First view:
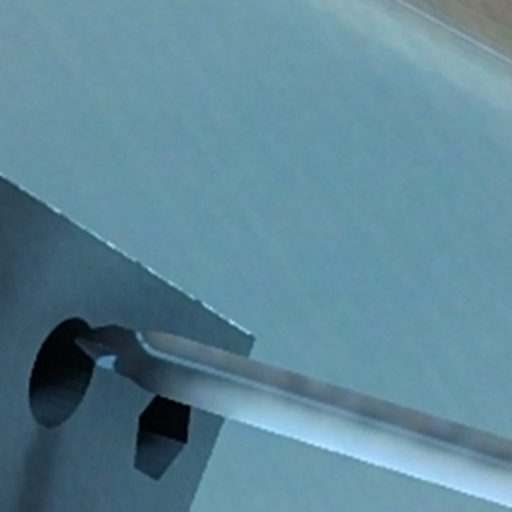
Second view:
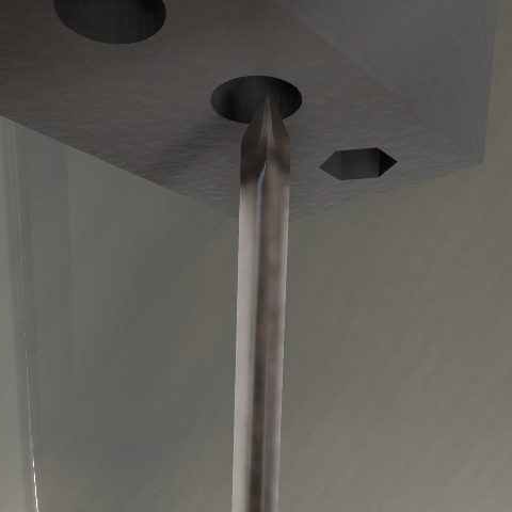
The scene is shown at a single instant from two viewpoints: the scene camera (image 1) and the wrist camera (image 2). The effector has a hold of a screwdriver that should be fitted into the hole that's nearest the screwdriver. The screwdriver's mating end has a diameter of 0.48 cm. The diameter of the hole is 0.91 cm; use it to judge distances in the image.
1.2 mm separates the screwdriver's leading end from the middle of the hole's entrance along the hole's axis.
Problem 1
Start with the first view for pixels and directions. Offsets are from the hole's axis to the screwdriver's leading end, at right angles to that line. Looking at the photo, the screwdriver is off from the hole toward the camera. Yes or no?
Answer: Yes
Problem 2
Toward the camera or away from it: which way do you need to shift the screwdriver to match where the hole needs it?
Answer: Away
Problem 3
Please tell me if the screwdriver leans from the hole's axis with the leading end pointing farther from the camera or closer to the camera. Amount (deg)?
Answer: 1 deg farther
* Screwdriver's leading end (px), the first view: [78, 337]
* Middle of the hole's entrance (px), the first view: [62, 372]
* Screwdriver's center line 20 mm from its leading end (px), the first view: [291, 403]
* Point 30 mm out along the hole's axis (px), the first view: [383, 480]
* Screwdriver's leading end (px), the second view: [267, 98]
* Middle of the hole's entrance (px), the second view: [256, 101]
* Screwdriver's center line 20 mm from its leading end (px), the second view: [260, 323]
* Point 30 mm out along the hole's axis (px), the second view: [247, 419]
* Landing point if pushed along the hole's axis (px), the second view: [267, 83]
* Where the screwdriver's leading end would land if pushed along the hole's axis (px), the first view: [66, 333]
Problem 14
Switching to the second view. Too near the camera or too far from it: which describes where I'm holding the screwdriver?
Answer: Too near the camera.
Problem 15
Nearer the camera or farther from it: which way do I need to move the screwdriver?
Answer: Farther from it.
